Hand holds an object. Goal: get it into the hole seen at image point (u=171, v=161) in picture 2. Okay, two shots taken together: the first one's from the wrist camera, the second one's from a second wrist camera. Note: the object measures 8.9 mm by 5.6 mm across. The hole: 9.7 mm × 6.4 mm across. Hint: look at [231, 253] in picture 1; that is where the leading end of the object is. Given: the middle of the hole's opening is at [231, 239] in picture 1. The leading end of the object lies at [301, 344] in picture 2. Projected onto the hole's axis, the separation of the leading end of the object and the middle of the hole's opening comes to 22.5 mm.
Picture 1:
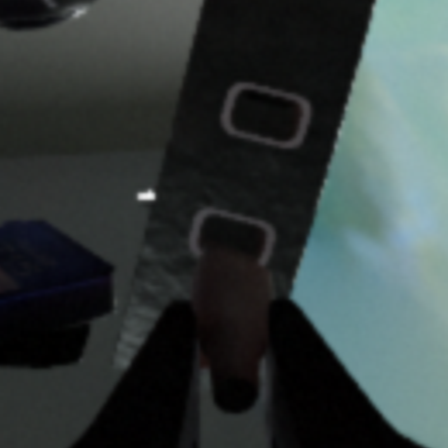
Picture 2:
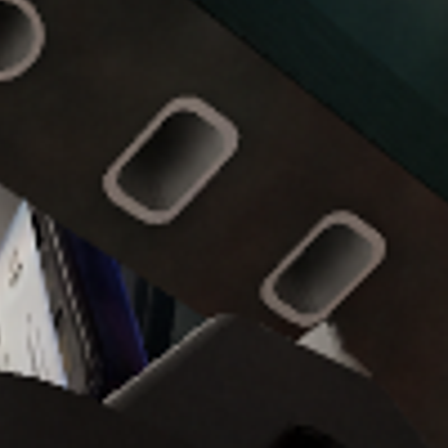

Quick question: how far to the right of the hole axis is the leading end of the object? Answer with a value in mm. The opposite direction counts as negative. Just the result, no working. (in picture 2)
+3.7
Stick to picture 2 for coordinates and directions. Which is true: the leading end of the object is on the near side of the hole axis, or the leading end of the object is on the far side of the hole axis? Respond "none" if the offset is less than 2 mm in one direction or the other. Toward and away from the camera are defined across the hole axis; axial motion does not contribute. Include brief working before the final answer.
Picture 2: leading end at [301, 344], hole at [171, 161]
Picture 1: leading end at [231, 253], hole at [231, 239]
Let g be the gap along the axis, d the offset away from picture 2's camera, and s the offset to the right in picture 2
s ≈ 3.7 mm
In picture 2 it looks 17.4 mm out along the axis: 0.52 g + 0.85 d - 0.02 s = 17.4
In picture 1 it looks 1.8 mm out along the axis: 0.39 g - 0.79 d - 0.47 s = 1.8
Solving: g = 22.6 mm, d = 6.7 mm
Final answer: Far side
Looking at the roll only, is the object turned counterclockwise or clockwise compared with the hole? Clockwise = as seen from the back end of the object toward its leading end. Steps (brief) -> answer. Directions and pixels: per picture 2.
Across its leading end, its midline runs from [267, 368] to [334, 321]
Matched to the hole, that would run from [272, 371] to [330, 318]
So it's rolled about 9° clockwise
Final answer: Clockwise
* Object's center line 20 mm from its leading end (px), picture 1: [233, 334]
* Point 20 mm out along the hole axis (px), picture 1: [219, 299]
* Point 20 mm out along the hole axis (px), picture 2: [223, 285]
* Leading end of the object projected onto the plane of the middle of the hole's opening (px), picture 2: [236, 203]
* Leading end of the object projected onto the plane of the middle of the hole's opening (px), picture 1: [243, 191]
